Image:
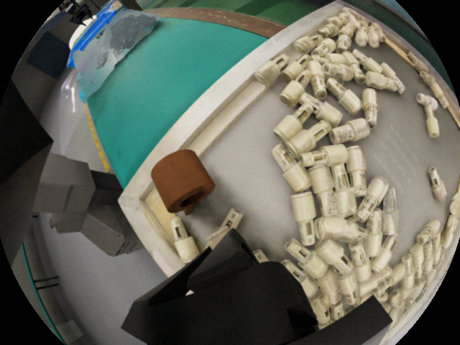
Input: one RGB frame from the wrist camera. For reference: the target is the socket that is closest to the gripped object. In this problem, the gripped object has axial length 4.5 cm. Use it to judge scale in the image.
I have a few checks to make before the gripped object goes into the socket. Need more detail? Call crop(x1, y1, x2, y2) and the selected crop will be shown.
crop(150, 170, 250, 270)
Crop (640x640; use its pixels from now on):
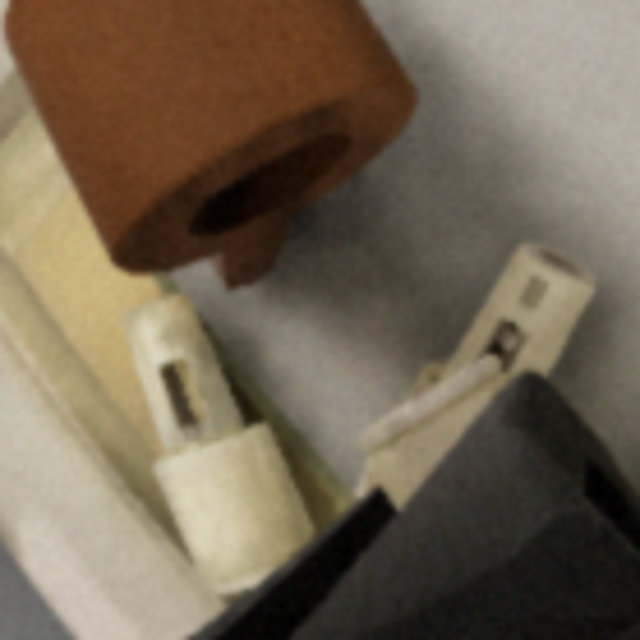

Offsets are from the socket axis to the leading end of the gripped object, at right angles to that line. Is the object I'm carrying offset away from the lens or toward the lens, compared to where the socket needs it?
It's offset away from the lens.

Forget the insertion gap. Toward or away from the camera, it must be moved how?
Toward the camera
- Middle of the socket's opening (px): [270, 186]
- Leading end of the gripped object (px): [422, 393]
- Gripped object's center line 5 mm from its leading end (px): [446, 429]
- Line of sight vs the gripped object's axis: 89°
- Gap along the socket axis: 29 mm
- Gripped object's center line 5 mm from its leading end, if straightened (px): [446, 429]
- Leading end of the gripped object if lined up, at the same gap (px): [404, 404]
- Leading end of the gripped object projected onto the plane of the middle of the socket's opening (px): [291, 182]
